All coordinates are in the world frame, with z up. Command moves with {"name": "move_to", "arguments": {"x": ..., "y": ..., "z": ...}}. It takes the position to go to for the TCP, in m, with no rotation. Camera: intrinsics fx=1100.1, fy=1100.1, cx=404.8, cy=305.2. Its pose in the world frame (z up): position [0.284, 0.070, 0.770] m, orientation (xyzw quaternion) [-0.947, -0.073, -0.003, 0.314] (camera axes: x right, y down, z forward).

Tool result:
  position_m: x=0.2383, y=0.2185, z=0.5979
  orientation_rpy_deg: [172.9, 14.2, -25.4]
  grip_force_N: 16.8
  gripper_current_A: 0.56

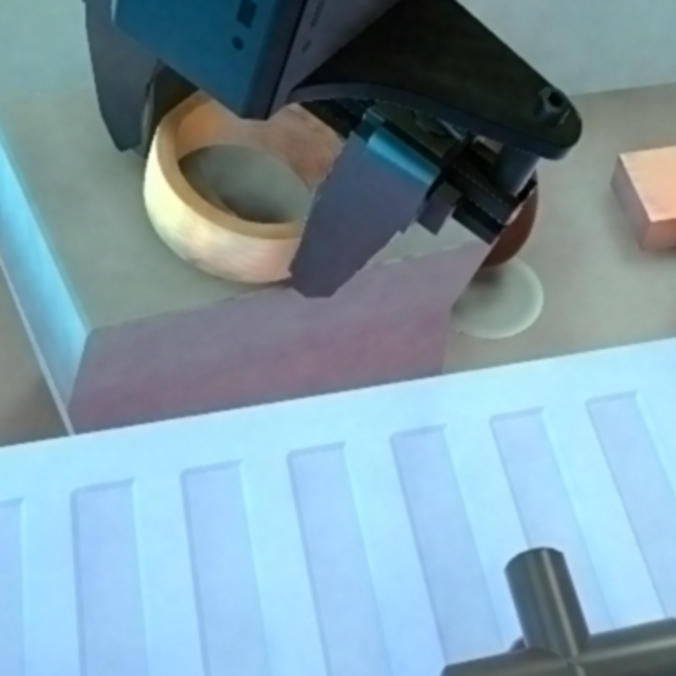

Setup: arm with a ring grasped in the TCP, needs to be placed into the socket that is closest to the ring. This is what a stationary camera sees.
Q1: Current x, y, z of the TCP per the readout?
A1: x=0.2383, y=0.2185, z=0.5979
